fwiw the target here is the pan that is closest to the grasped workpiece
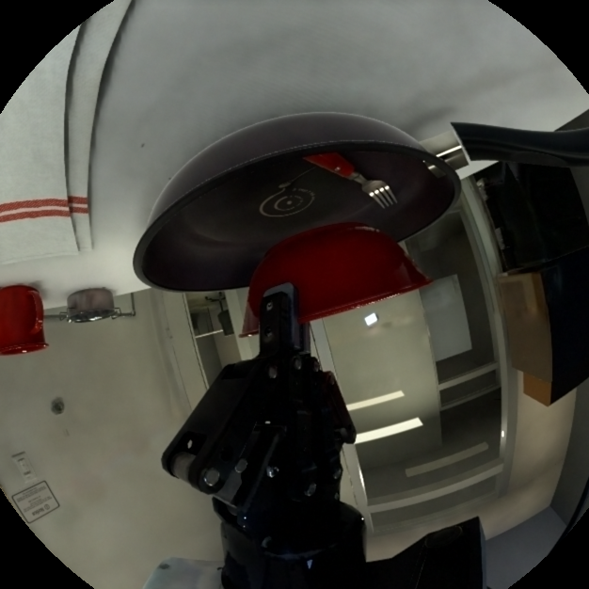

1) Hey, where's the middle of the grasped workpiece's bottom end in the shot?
(317, 245)
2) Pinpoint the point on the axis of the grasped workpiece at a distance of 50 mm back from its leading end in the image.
(334, 302)
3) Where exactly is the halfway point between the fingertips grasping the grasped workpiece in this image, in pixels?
(284, 290)
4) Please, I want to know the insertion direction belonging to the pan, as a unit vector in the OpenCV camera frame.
[-0.25, -0.97, 0.06]
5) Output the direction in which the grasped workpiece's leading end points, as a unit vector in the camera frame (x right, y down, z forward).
[-0.27, -0.96, 0.06]
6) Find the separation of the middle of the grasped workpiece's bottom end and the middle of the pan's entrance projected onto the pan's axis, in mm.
8.3 mm
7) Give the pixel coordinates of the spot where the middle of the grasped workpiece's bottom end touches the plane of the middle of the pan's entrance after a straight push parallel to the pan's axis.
(315, 236)
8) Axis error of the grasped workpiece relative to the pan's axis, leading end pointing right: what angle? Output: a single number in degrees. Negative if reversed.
-1
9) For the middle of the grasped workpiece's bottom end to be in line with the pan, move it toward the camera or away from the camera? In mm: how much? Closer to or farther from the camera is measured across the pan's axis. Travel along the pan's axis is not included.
Hard to tell from this view: probably between 28.0 mm away and 45.0 mm away. I'd look again from closer, or from another side.
